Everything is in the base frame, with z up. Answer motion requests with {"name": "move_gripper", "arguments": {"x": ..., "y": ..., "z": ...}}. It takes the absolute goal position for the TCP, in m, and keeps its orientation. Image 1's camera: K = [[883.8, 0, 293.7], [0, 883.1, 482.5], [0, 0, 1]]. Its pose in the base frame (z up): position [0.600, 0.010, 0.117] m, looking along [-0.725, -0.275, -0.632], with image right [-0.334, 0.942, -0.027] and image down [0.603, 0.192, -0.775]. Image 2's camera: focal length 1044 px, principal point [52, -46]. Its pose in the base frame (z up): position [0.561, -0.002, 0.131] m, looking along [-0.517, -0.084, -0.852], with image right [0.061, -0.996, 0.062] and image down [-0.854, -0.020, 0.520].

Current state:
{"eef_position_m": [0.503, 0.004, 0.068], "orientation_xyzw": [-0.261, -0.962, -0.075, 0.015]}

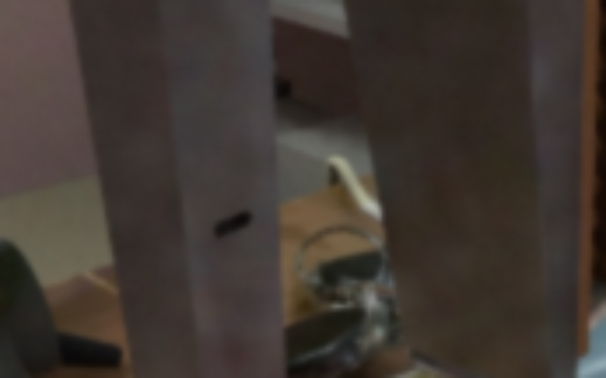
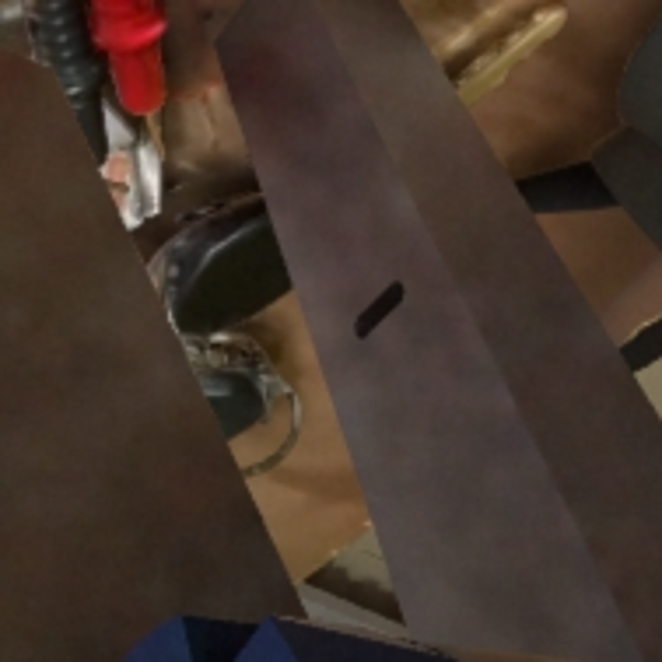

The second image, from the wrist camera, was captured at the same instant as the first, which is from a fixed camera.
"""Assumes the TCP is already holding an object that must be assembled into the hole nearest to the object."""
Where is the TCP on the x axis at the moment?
0.503 m
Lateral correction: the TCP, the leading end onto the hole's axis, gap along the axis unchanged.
{"name": "move_gripper", "arguments": {"x": 0.501, "y": 0.005, "z": 0.066}}
